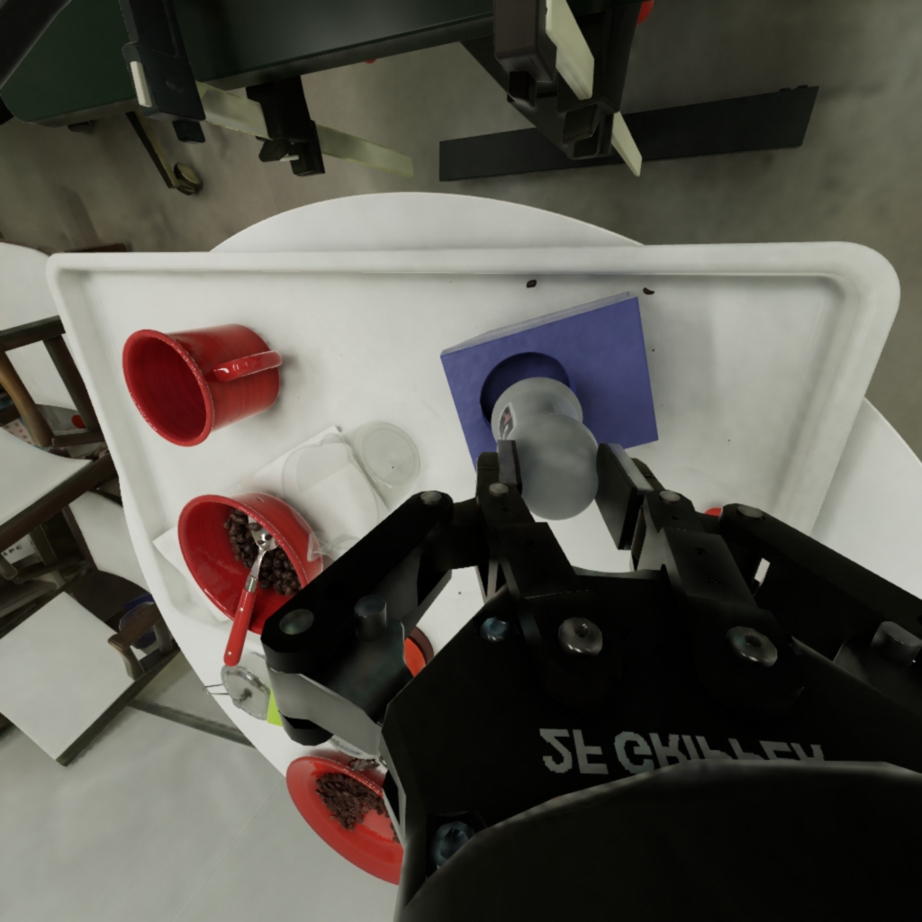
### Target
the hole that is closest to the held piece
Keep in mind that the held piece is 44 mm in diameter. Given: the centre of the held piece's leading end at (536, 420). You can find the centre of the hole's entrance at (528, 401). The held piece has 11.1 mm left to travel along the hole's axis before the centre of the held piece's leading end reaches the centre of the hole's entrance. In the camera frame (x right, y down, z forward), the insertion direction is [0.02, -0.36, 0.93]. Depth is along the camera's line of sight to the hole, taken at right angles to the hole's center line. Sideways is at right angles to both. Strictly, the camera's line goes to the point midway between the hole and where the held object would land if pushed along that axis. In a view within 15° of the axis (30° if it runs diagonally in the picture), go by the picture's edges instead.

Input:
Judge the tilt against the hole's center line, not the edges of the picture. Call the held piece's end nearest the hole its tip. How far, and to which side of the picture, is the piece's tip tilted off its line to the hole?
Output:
3° to the right

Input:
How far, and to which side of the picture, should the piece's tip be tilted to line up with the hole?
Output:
3° to the left

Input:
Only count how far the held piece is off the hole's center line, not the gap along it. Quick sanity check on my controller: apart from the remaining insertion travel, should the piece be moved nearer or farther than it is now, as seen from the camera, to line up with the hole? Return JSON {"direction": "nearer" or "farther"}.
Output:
{"direction": "nearer"}

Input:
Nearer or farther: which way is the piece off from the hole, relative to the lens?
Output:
Farther

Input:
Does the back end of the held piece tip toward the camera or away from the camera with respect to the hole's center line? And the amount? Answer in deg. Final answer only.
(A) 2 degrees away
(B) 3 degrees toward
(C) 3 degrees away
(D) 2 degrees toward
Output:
C
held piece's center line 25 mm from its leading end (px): (542, 440)
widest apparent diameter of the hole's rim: 98 px
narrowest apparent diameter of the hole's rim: 93 px
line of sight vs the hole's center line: 15 degrees
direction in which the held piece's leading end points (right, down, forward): [0.04, -0.43, 0.90]
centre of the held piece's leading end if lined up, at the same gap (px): (530, 406)
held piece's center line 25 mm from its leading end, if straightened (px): (543, 436)
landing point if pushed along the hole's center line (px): (533, 414)
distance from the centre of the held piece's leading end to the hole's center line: 7.5 mm
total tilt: 4 degrees
